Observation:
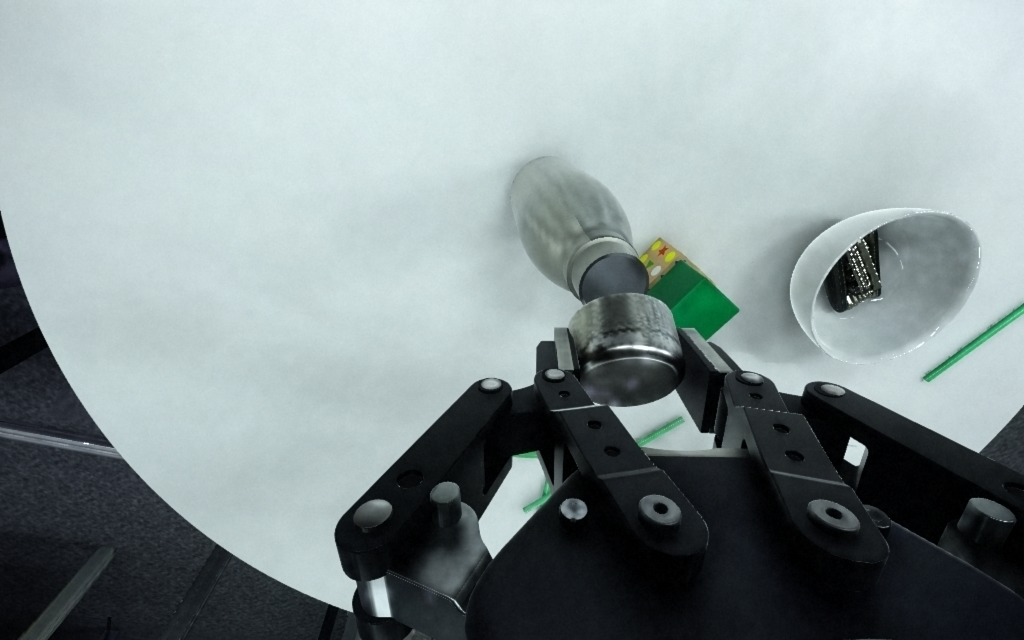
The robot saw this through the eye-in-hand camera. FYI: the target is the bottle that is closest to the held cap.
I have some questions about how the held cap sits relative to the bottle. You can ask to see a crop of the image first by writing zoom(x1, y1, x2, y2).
zoom(500, 180, 750, 430)
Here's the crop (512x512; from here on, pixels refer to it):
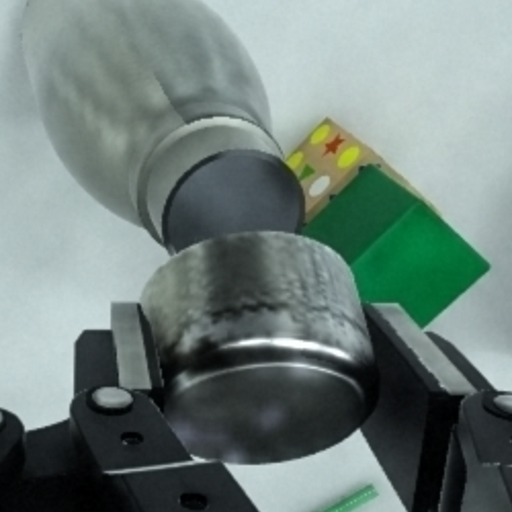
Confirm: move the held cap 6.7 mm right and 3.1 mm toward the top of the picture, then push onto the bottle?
Not yet. Tilt the held cap's back end 5.1° right and 24.2° toward the top of the picture, pivoting on its leading end. Then make that move, and guide it straight on.
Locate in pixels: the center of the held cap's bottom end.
(243, 296)
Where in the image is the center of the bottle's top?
(233, 219)
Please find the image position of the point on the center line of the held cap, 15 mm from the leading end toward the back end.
(254, 362)
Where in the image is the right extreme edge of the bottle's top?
(305, 217)
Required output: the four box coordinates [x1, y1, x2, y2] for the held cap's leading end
[138, 225, 351, 356]
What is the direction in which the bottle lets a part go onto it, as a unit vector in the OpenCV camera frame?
[-0.06, -0.44, 0.90]
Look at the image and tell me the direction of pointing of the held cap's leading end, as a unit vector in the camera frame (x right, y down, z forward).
[0.03, -0.77, 0.64]
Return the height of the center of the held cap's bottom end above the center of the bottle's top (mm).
31.5
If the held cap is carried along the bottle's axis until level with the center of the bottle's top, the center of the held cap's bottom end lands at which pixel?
(202, 232)
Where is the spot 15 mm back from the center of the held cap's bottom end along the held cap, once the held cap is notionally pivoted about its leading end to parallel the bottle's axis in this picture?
(268, 335)
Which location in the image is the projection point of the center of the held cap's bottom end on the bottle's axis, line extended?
(280, 281)
